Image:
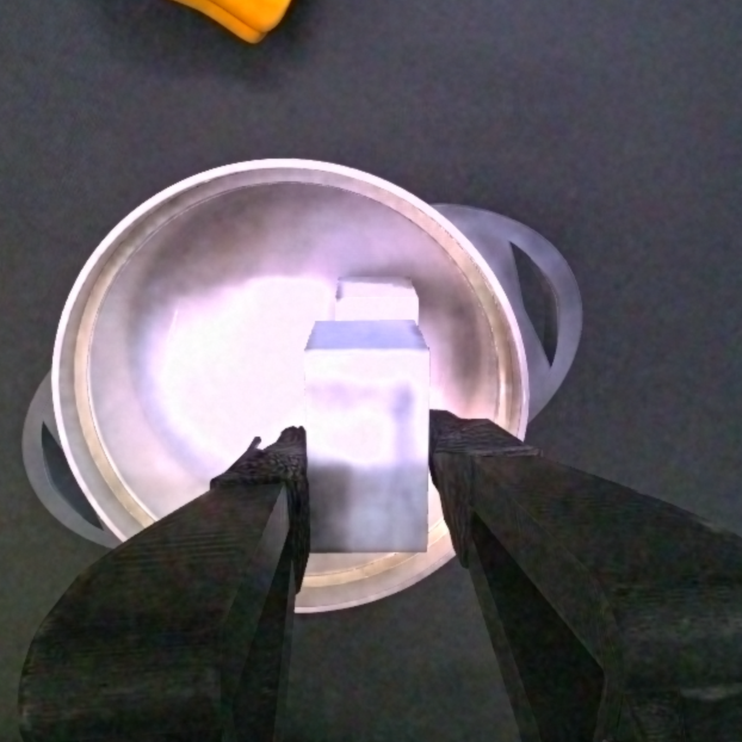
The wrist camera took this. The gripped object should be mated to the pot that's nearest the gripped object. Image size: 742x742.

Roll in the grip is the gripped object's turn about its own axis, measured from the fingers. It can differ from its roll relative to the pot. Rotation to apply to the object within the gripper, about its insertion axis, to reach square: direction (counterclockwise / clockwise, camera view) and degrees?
counterclockwise, 2.7°
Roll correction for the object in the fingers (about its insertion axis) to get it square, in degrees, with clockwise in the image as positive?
-2.7°
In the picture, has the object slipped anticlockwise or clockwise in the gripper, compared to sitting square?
clockwise
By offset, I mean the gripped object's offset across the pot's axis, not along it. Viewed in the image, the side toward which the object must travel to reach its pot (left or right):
Left
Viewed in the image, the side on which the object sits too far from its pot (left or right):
Right
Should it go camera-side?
No.
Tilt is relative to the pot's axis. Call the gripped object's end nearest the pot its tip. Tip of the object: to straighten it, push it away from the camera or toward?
Toward
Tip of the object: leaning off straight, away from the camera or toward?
Away
